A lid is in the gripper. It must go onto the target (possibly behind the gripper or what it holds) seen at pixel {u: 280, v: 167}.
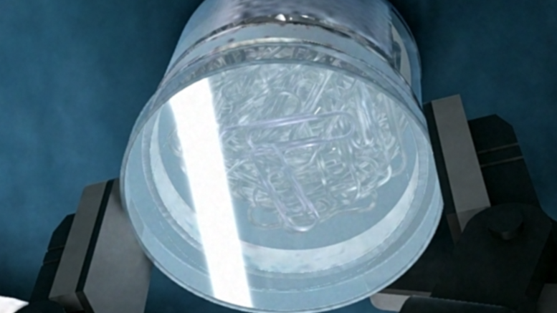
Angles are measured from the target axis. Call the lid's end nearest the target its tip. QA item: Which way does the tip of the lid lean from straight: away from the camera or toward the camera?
The tip leans 3° toward the camera.
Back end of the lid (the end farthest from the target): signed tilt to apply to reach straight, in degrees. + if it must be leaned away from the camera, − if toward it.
-3°
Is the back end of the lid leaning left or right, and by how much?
Right, 5°
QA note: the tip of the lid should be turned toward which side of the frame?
Right
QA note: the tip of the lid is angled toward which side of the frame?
Left
